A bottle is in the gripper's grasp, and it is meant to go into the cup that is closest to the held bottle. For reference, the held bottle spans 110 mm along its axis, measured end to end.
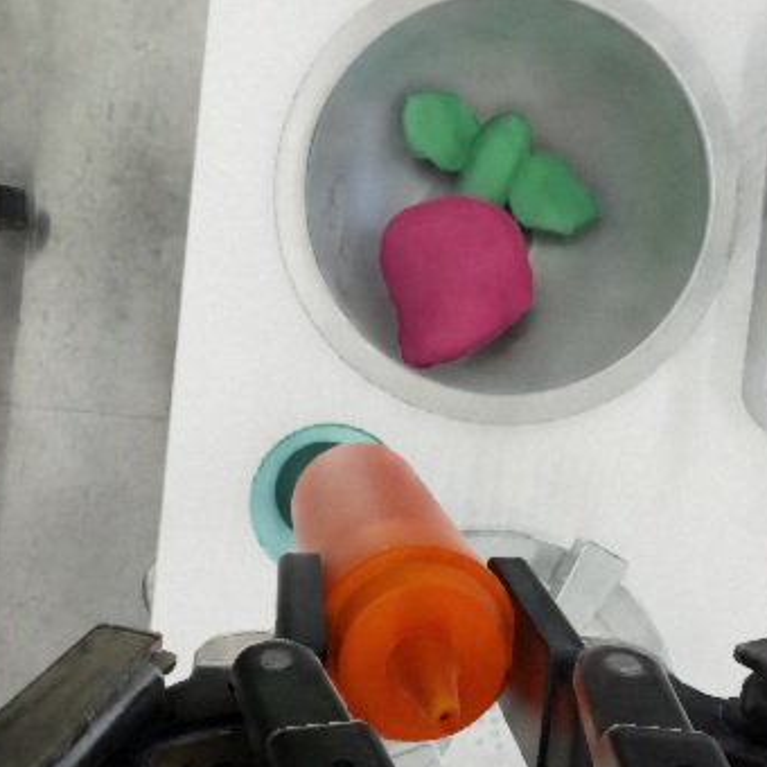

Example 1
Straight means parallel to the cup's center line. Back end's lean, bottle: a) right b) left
a

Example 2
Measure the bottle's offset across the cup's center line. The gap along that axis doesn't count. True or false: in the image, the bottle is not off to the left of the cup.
True

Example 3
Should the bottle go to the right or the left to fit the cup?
It should go to the left.

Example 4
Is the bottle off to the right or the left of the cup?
It's off to the right.

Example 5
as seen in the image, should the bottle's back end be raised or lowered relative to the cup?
it should be raised.

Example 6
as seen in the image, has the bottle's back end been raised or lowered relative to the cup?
it's been lowered.

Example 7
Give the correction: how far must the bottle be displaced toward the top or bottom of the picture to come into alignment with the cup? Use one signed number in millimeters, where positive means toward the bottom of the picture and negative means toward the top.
+1.9 mm
